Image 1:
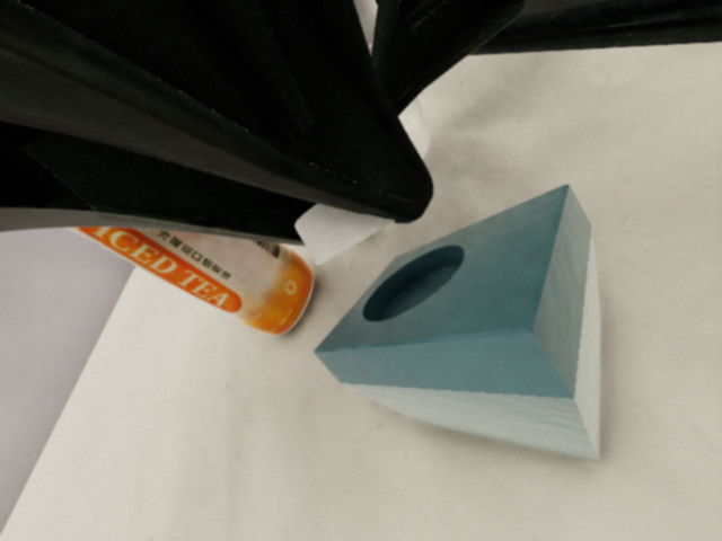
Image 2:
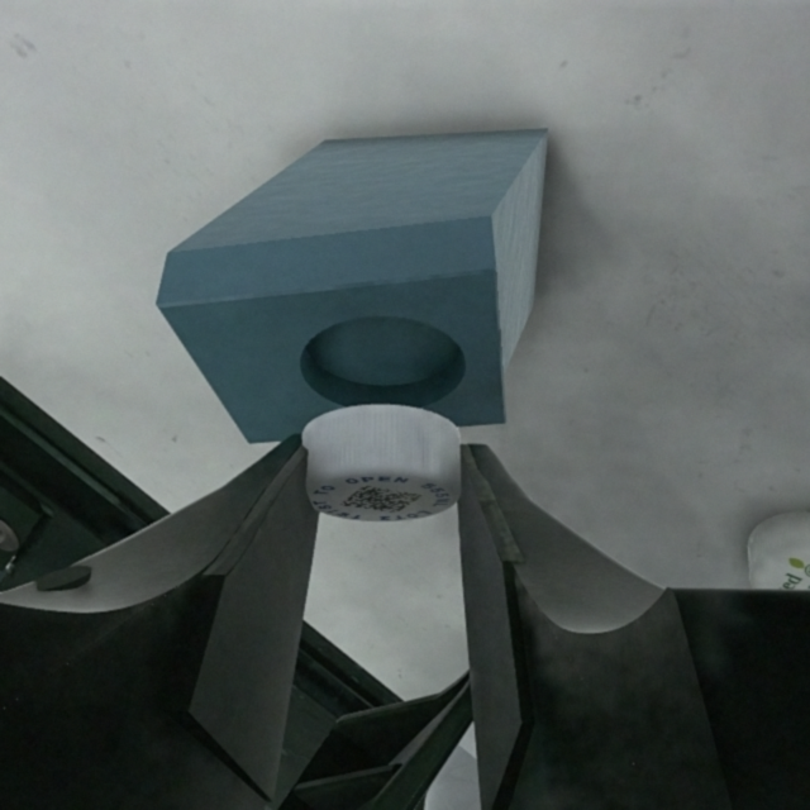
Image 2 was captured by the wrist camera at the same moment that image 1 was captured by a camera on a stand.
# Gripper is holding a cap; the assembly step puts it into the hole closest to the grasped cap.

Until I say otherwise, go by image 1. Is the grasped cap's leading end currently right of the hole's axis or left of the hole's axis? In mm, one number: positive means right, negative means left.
-3.1
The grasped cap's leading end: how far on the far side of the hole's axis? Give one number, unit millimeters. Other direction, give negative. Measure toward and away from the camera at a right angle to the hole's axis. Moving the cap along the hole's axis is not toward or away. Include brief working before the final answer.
Image 1: leading end at (364, 236), hole at (410, 281)
Image 2: leading end at (381, 438), hole at (383, 368)
Let g be the gap along the axis, d the offset away from image 1's camera, and s the offset to the right in image 1
s ≈ -3.1 mm
In image 1 it looks 17.2 mm out along the axis: 0.95 g + 0.32 d + 0.01 s = 17.2
In image 2 it looks -0.1 mm across the axis (right is positive): 0.82 d - 0.57 s = -0.1
Solving: g = 18.9 mm, d = -2.3 mm
Answer: -2.3
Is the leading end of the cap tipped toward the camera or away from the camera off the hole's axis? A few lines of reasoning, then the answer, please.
If it were straight, the cap would be seen about 84° from end-on
It's seen about 88° from end-on
Its back end leans 88 - 84 = 4° away from the camera, so its leading end points toward the camera
Answer: Toward
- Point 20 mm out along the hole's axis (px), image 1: (370, 226)
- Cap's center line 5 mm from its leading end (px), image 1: (355, 220)
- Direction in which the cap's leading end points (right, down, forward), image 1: [0.51, 0.85, 0.14]
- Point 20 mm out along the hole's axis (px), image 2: (381, 452)
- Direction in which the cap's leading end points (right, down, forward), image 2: [-0.01, -0.90, 0.43]
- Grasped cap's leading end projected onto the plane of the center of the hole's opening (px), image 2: (382, 358)
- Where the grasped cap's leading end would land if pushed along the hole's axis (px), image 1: (403, 289)
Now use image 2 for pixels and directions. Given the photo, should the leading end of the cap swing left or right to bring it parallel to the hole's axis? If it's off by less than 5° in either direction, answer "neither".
neither
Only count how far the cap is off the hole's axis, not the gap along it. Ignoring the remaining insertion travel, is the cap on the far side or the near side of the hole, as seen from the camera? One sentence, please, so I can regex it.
It is on the near side.
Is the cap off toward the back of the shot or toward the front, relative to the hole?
Toward the front
